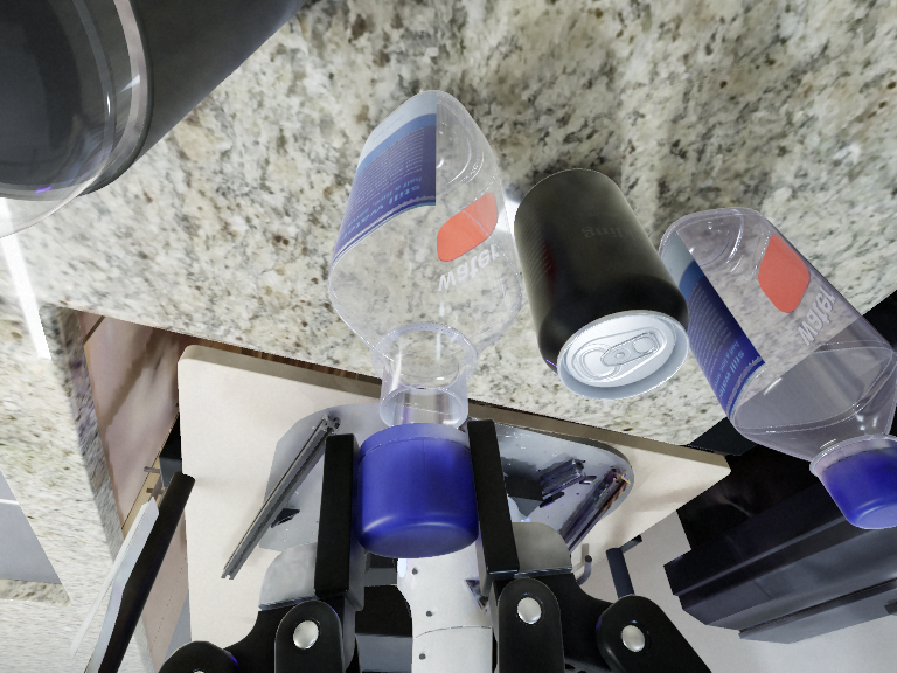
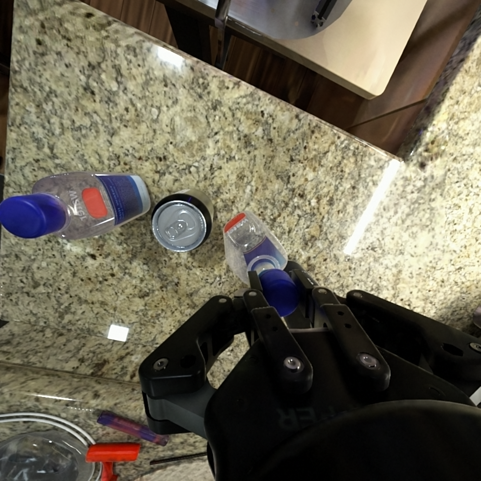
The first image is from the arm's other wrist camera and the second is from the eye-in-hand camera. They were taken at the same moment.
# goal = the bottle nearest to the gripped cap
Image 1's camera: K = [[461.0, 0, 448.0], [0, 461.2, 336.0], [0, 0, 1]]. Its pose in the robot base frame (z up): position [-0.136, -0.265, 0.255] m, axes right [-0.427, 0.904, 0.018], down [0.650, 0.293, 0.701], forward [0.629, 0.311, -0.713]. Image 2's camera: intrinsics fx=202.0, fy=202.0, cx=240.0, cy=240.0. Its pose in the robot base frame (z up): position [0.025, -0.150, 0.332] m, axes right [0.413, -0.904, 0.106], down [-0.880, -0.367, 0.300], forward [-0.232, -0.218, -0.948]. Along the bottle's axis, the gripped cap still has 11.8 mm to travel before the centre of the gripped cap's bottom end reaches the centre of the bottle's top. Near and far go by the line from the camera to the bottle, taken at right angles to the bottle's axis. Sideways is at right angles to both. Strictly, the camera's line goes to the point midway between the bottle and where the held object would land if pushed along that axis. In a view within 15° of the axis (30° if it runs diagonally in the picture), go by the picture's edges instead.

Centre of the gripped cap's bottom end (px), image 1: [417, 451]
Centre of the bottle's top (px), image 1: [423, 412]
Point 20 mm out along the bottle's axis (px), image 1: [422, 476]
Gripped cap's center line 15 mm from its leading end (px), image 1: [419, 507]
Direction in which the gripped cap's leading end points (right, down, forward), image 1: [-0.07, -0.76, 0.65]
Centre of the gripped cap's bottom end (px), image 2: [273, 285]
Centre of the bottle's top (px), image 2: [268, 280]
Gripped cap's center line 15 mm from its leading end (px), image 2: [277, 294]
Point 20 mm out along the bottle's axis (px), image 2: [274, 292]
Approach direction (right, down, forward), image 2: [-0.11, -0.30, 0.95]
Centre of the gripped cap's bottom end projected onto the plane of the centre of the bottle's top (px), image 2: [269, 279]
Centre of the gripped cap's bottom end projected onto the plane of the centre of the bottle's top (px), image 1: [418, 414]
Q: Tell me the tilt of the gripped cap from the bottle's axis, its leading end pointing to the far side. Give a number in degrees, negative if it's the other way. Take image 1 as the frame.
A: -5
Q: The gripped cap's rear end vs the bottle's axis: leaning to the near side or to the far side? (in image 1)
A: Far side
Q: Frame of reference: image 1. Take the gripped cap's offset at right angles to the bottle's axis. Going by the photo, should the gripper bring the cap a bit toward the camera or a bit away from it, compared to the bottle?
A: A bit toward the camera, 1.4 mm.
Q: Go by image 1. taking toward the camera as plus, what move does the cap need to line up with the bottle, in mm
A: +1.4 mm
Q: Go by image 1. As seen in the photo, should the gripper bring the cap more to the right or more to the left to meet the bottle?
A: It should bring it more to the right.
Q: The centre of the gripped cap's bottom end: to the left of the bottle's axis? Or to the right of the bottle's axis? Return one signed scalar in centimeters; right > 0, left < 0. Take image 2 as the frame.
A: +0.20
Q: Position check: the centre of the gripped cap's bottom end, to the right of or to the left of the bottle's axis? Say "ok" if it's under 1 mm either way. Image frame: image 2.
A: Right
